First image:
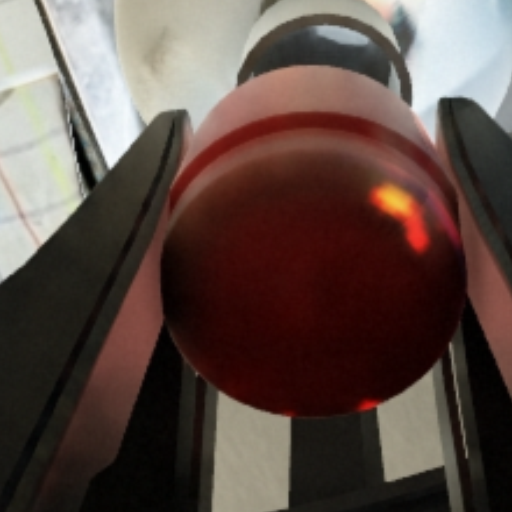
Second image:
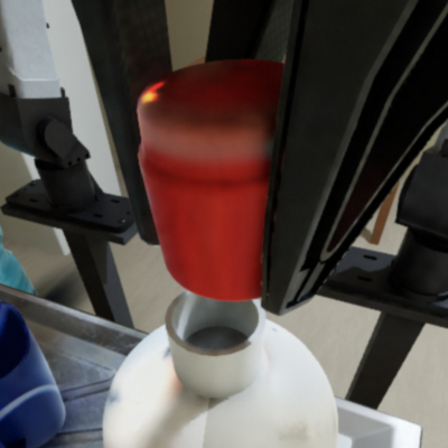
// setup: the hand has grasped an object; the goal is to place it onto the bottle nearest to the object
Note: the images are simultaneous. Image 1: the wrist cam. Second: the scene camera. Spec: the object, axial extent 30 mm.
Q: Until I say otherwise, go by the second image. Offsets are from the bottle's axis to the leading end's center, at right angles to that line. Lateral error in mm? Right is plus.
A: 5 mm

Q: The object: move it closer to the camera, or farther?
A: Closer

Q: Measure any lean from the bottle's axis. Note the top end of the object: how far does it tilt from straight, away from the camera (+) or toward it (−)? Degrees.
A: -3°

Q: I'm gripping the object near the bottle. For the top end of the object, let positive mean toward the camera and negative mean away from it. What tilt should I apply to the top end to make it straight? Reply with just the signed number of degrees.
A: -3

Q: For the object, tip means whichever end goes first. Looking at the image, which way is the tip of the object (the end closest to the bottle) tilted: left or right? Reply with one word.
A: right

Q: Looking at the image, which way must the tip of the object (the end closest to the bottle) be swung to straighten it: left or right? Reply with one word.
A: left

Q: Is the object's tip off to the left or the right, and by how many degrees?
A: The right, 3°
